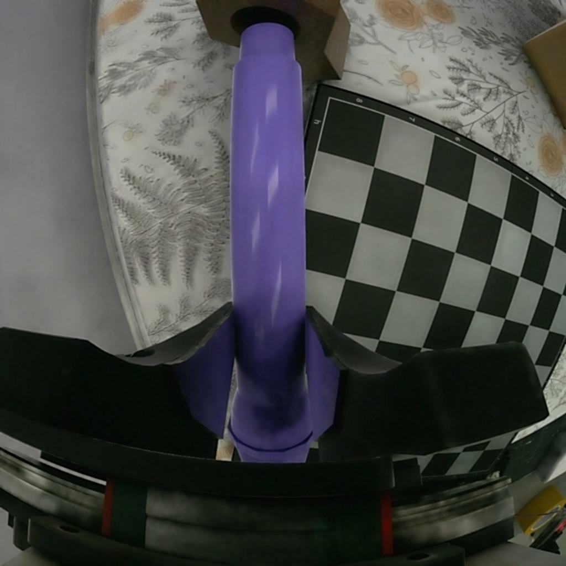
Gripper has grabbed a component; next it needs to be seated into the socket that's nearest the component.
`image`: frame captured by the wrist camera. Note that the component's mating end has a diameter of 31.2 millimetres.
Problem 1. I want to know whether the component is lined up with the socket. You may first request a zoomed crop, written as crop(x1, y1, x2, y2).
crop(100, 0, 390, 290)
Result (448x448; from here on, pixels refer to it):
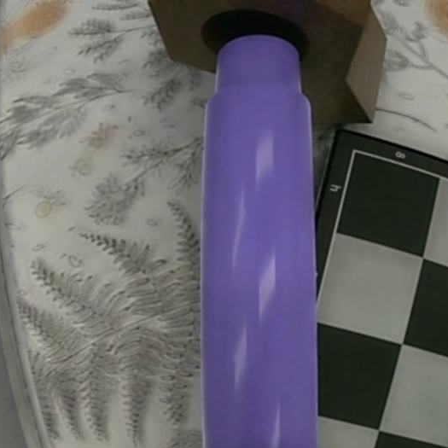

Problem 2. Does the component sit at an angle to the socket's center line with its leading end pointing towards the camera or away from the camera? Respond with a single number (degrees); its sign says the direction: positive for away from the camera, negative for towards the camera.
3.3

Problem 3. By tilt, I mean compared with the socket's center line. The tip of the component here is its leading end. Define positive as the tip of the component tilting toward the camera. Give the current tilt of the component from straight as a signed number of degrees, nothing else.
-3.3

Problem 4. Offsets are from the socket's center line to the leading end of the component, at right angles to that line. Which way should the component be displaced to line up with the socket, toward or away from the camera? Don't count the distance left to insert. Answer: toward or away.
away

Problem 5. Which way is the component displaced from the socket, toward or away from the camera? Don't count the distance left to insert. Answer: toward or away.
toward

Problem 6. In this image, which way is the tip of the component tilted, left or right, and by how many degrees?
Left, 10.6 degrees

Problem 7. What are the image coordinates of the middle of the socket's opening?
(255, 41)

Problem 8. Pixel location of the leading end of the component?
(258, 54)

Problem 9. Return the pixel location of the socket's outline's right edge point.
(309, 53)

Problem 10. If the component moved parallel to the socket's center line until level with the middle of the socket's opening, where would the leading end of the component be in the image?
(262, 40)
